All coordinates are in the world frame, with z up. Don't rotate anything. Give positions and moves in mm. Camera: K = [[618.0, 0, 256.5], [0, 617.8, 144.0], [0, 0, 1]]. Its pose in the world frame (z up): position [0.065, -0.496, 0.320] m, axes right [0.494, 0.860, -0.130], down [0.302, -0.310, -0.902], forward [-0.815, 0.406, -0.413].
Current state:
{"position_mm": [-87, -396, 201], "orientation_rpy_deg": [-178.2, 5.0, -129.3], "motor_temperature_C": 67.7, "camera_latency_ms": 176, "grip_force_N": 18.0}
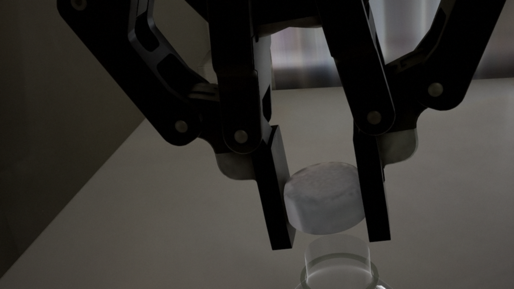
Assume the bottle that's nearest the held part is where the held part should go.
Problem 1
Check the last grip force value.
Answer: 18.0 N
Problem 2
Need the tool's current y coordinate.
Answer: -396
